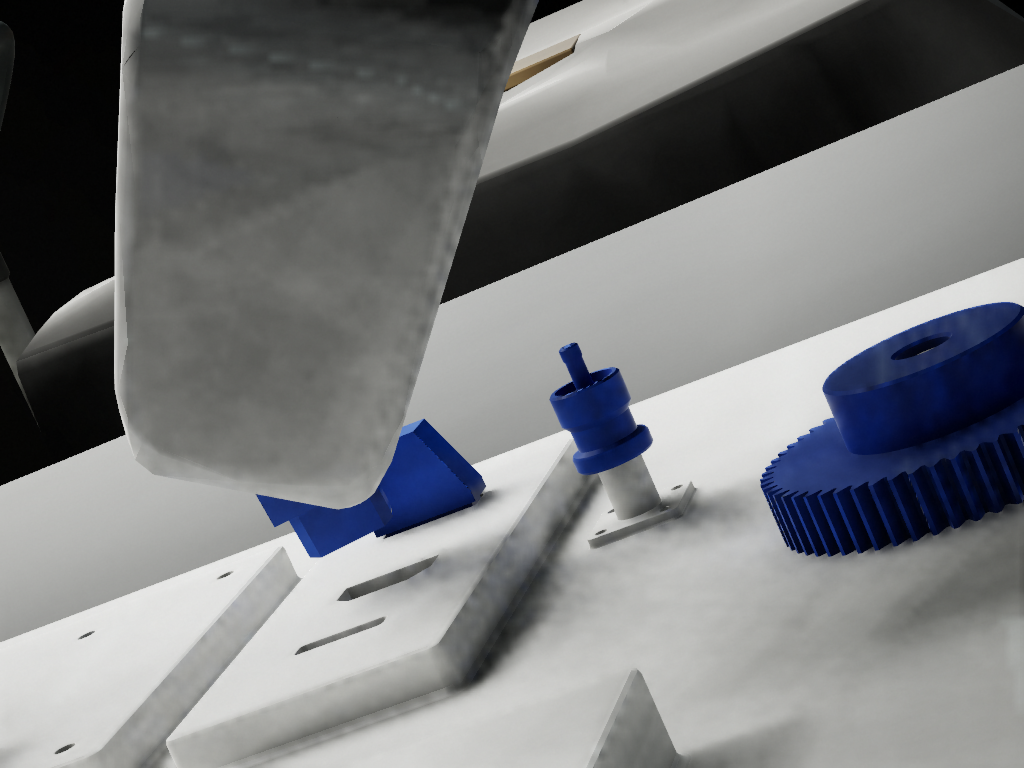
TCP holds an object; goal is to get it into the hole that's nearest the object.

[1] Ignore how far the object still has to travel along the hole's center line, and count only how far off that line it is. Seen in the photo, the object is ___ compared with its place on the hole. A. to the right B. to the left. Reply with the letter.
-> B
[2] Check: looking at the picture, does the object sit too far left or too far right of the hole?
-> Too far left
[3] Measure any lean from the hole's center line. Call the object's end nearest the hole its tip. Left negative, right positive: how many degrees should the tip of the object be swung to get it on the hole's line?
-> -4°
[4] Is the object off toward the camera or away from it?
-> away
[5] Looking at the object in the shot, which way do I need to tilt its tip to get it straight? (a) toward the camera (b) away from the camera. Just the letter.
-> a
